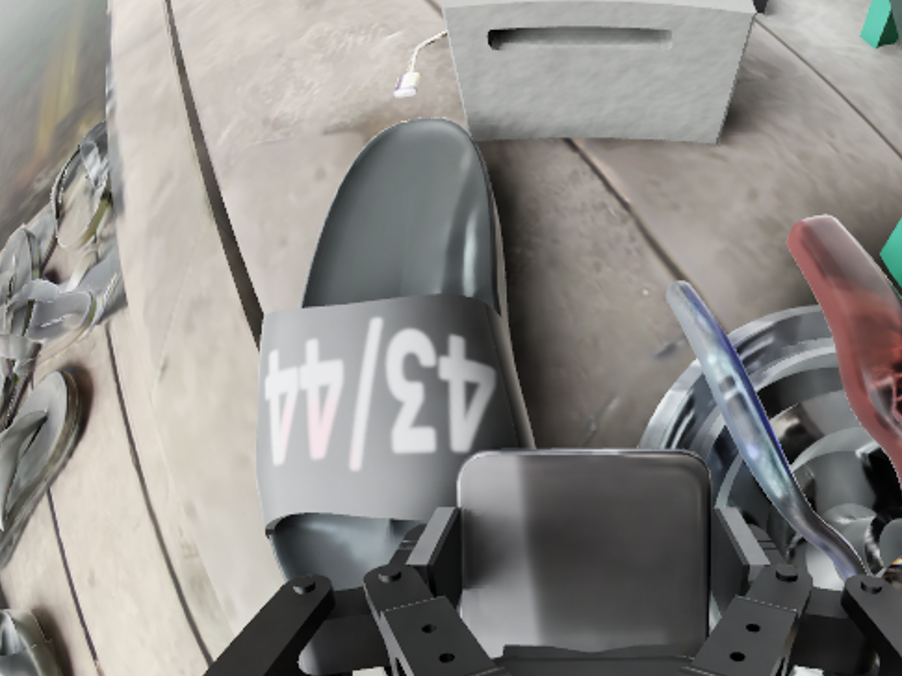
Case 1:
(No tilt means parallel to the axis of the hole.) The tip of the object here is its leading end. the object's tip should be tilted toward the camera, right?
no
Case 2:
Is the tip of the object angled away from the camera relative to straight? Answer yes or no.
no
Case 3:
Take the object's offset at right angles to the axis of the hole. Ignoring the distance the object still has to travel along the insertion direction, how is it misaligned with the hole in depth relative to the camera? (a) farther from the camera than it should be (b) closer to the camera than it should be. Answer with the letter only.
a
